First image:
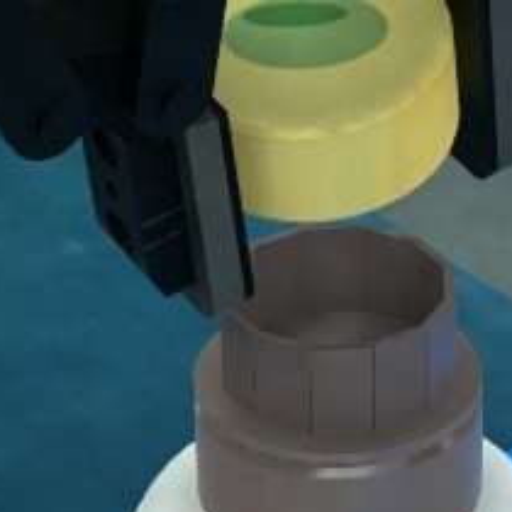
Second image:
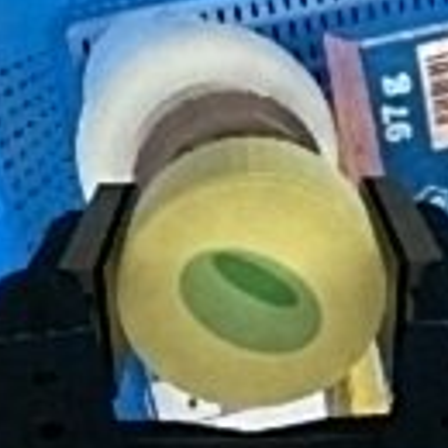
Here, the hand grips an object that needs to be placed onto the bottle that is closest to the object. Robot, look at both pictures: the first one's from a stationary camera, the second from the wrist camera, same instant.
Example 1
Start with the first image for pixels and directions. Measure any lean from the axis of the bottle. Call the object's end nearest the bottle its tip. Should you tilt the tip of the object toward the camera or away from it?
toward

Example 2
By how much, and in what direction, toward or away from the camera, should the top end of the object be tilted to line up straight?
12° away from the camera

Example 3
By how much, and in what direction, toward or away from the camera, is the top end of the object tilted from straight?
12° toward the camera

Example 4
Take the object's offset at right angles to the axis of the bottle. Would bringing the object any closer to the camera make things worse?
Yes

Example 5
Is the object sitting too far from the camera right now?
No

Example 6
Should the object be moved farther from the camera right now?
Yes

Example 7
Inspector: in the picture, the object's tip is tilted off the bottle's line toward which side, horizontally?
Right

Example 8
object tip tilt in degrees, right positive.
4

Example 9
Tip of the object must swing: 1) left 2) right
1

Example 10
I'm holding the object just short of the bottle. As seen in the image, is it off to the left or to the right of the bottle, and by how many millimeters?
To the left, 2.7 mm
